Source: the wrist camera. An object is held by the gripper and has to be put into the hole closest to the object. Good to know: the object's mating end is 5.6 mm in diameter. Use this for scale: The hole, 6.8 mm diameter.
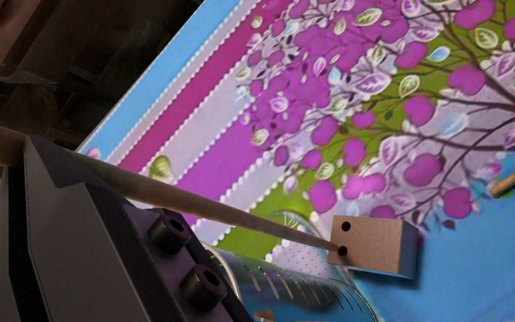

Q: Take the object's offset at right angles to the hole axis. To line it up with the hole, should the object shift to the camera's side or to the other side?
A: the camera's side
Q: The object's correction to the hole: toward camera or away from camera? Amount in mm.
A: Toward camera, 3.3 mm.
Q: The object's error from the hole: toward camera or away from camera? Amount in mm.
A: Away from camera, 3.3 mm.
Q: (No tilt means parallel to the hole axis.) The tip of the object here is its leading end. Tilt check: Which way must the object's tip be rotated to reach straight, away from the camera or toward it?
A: The tip must be rotated 11.2° toward the camera.
